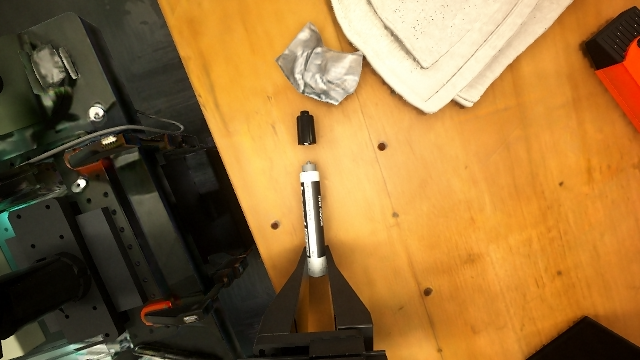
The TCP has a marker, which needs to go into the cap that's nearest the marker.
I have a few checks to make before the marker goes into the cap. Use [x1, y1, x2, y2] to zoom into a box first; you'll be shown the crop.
[250, 130, 350, 230]
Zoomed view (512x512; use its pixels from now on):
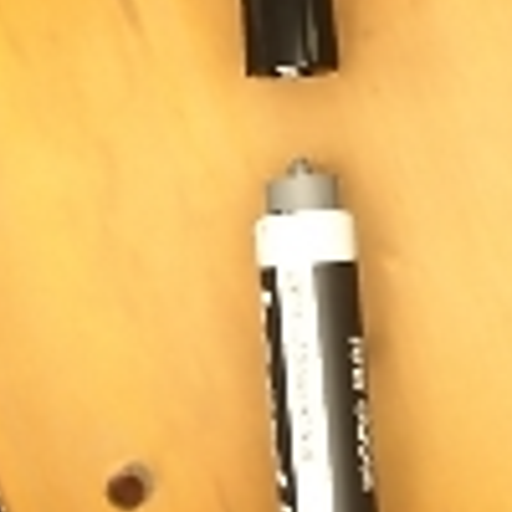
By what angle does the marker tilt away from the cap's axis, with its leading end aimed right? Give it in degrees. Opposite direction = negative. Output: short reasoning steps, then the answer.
Leading end at (299,157)
50 mm back along its center line: (322,434)
If it were straight, that would be at (321,426)
The difference has a component of 0.3 px right
At about 5.49 px/mm, that's 0.3 / 5.49 = 0.1 mm
Its tail end leans asin(0.1 / 50) = 0° that way
Answer: 0
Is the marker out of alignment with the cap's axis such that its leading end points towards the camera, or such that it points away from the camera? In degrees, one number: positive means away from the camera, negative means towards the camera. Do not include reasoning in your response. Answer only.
8
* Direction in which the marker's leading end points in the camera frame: [-0.09, -1.00, 0.04]
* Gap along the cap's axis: 14.9 mm
